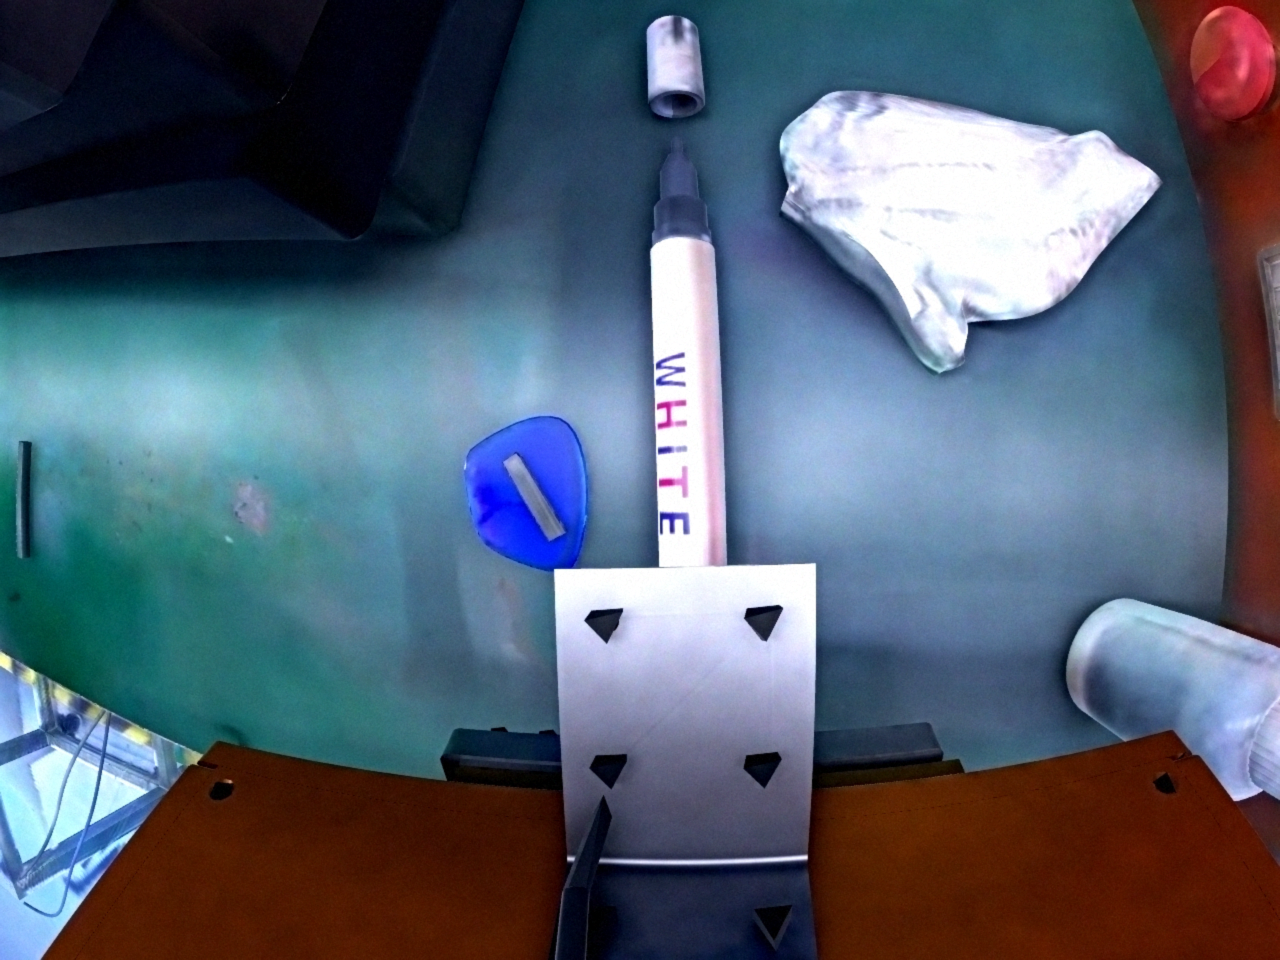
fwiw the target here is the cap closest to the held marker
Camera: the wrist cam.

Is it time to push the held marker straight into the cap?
No. Tilt the held marker's tail end 3° away from the camera, pivoting on its leading end. Move the held marker 2 mm toward the camera. Then push it straight in.
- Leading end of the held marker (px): (676, 136)
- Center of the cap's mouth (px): (676, 104)
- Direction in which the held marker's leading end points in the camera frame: [-0.03, -1.00, 0.03]
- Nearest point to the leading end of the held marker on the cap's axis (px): (678, 133)
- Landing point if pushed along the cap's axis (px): (674, 108)
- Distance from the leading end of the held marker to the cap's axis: 2 mm
